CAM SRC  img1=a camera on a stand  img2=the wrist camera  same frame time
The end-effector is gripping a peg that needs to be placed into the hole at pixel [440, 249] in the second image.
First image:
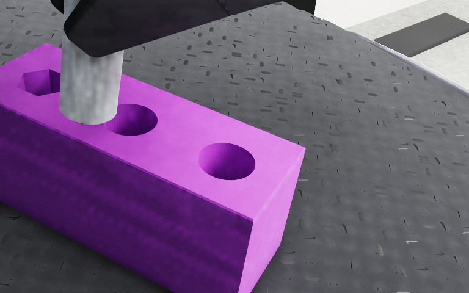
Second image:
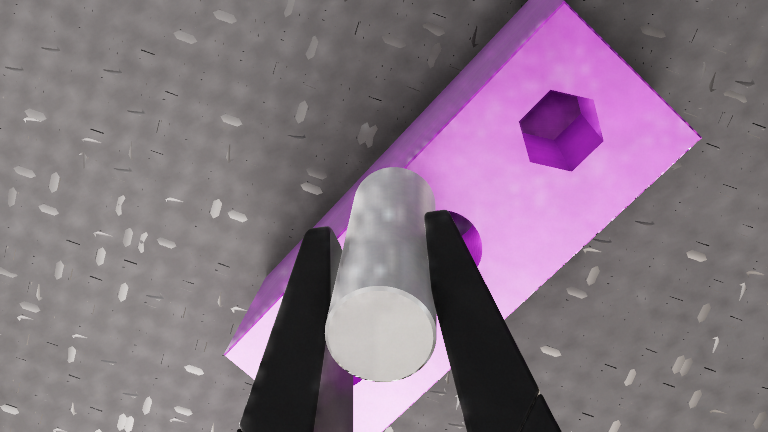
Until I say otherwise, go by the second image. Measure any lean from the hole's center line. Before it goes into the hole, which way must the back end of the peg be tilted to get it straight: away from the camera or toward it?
The back end must be tilted 5° toward the camera.
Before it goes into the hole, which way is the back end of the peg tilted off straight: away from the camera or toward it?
The back end is tilted 5° away from the camera.
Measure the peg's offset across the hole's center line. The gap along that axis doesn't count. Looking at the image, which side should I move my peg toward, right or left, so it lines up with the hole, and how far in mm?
Right, 10.3 mm
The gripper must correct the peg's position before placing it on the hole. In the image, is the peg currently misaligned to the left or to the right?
To the left
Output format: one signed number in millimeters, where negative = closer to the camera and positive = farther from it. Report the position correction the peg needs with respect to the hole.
12.4
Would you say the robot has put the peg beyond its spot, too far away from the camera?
No
